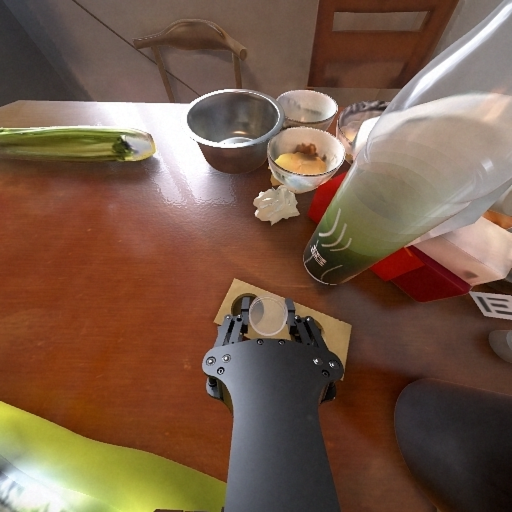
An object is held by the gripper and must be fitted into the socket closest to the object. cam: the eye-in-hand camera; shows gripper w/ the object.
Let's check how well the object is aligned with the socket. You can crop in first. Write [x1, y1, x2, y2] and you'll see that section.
[210, 240, 350, 380]
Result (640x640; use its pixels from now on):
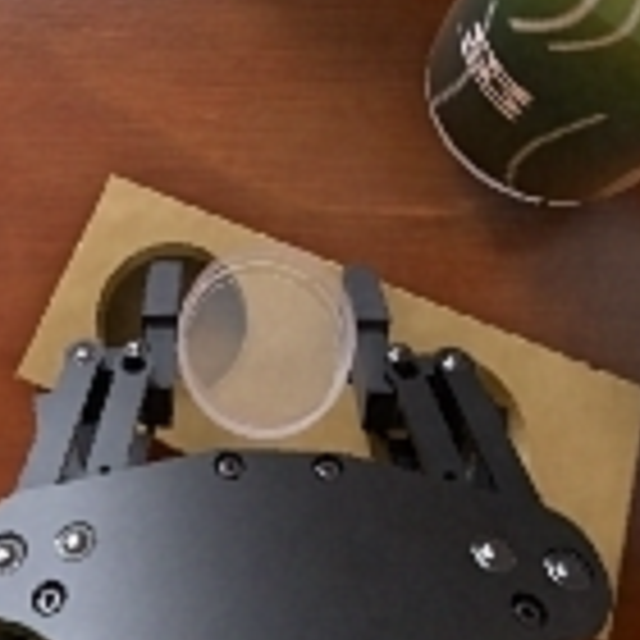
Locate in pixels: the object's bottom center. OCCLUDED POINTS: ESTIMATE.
[261, 350]
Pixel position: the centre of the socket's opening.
[171, 317]
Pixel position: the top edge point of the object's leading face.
[258, 273]
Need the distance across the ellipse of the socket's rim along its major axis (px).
158
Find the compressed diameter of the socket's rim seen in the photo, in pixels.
151
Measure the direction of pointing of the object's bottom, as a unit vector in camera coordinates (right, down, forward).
[-0.01, 0.51, 0.86]
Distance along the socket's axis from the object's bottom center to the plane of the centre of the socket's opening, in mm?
Can't tell exactly when looking along the axis: roughly 1 to 22 mm. A side view would help.
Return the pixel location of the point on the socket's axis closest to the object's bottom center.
[167, 305]
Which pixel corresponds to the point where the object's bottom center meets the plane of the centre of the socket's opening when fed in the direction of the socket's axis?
[256, 358]
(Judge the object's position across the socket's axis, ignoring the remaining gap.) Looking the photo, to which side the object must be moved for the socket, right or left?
Left
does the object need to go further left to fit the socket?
yes
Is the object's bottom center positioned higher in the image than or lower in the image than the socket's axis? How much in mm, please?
10 mm lower
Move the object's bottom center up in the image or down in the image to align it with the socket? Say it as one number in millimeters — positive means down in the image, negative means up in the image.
-10
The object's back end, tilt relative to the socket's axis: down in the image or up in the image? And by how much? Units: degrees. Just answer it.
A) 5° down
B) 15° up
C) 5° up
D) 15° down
C
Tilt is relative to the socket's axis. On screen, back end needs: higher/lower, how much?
Lower, 5°
